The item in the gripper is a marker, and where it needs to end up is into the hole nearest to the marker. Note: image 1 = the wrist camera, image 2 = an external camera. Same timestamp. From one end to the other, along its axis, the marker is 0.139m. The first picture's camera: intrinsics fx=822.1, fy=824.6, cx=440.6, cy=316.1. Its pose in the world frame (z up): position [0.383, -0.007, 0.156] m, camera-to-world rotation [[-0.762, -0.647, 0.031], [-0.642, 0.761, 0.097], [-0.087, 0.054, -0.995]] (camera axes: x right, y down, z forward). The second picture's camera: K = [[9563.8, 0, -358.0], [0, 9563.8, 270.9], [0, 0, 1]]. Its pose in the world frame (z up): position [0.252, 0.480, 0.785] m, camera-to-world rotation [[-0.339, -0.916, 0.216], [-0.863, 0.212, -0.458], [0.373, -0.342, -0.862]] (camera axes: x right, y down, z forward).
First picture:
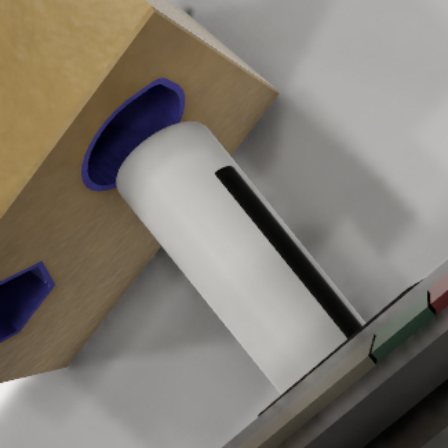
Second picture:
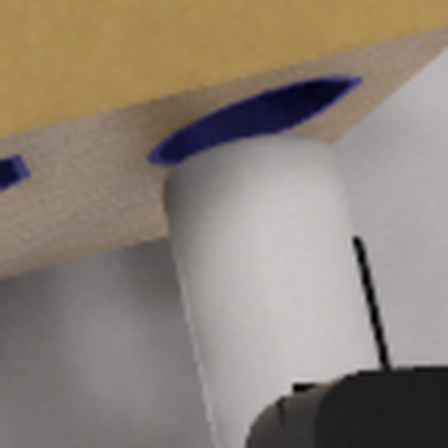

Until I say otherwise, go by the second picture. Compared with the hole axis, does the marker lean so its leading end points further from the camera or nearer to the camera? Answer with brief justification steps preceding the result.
Leading end at (245, 160)
10 mm back along its center line: (267, 259)
If it were straight, that would be at (283, 257)
The difference has a component of 2.2 px nearer to the camera
At about 2.06 px/mm, that's 2.2 / 2.06 = 1.1 mm
Its tail end leans asin(1.1 / 10) = 6° that way, so its leading end points further from the camera
=> Further

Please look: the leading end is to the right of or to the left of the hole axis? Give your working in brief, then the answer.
Leading end at (245, 160), hole at (255, 119)
Gap along the axis ≈ 2.8 mm
Pushed straight in, it lands at (235, 133)
Its miss has a component of 23.9 px to the left
Scale that way ≈ 10.61 px/mm
Offset = 23.9 / 10.61 = 2.3 mm
=> Left

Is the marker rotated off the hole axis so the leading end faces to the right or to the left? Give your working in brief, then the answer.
Leading end at (245, 160)
10 mm back along its center line: (267, 259)
If it were straight, that would be at (283, 257)
The difference has a component of 15.4 px to the left
At about 10.63 px/mm, that's 15.4 / 10.63 = 1.4 mm
Its tail end leans asin(1.4 / 10) = 8° that way, so its leading end points to the right
=> Right

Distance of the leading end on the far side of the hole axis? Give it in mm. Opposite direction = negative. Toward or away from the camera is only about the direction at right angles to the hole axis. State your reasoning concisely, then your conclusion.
The second picture: leading end at (245, 160), hole at (255, 119)
The first picture: leading end at (158, 153), hole at (136, 135)
Let g be the gap along the axis, d the offset away from the second picture's camera, and s the offset to the right in the second picture
s ≈ -2.2 mm
In the second picture it looks 3.3 mm out along the axis: 0.98 g + 0.21 d = 3.3
In the first picture it looks -0.1 mm across the axis (down is positive): -0.66 d - 0.75 s = -0.1
Solving: g = 2.8 mm, d = 2.7 mm
=> 2.7
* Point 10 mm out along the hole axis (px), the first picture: (185, 177)
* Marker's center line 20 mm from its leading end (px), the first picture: (238, 252)
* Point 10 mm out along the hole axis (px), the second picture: (293, 216)
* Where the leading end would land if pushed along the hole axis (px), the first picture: (145, 141)
